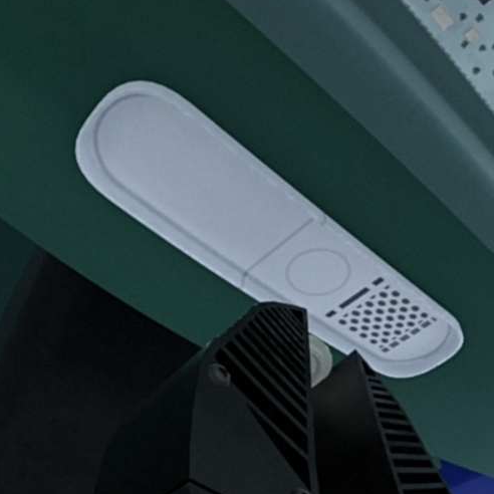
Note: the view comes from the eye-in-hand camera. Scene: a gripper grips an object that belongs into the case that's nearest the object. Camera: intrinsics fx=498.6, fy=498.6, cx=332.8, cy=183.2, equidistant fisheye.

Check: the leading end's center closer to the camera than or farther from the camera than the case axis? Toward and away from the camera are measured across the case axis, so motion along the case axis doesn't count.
Closer

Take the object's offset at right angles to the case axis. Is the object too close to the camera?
Yes.

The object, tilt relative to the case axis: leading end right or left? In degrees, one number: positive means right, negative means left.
-1.4

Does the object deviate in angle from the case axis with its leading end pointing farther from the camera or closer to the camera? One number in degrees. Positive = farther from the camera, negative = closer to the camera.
13.8

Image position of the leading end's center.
(294,361)

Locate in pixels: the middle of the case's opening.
(301,272)

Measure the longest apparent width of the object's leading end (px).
74

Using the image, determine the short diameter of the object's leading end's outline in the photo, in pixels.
56

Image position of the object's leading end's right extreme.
(332,358)

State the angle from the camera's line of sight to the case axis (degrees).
43.5

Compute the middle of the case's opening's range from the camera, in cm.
15.2 cm

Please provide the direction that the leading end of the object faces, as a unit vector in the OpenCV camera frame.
[-0.12, -0.33, 0.94]

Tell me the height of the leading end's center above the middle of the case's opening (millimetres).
36

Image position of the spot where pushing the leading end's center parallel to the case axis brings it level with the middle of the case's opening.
(289,264)

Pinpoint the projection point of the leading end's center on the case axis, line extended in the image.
(308,368)
